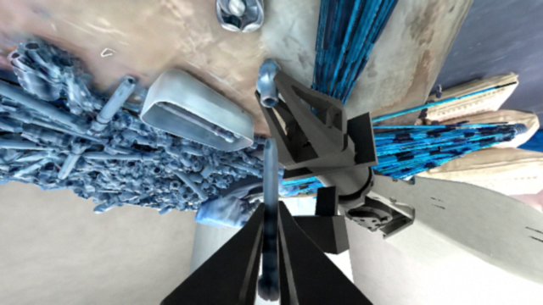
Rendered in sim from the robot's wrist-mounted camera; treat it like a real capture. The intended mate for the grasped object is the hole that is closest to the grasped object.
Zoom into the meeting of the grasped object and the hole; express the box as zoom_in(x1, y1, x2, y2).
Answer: zoom_in(210, 50, 340, 180)
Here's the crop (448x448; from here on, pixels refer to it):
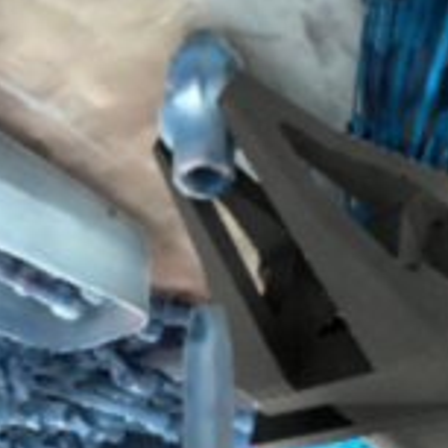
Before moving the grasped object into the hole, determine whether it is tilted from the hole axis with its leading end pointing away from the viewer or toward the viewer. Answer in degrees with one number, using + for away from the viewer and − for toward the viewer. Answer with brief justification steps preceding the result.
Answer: Leading end at [207, 308]
20 mm back along its center line: [208, 399]
If it were straight, that would be at [208, 396]
The difference has a component of 3.8 px away from the viewer
At about 1.34 px/mm, that's 3.8 / 1.34 = 2.8 mm
Its rear end leans asin(2.8 / 20) = 8° that way, so its leading end points toward the viewer
Answer: -8
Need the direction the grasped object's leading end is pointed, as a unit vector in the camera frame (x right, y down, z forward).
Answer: [-0.01, -0.98, 0.22]
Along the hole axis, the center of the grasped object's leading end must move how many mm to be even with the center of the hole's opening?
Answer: 34.3 mm
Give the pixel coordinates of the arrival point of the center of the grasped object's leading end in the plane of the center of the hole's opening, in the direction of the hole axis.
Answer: [205, 179]
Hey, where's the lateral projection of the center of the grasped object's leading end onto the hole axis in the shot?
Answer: [205, 309]
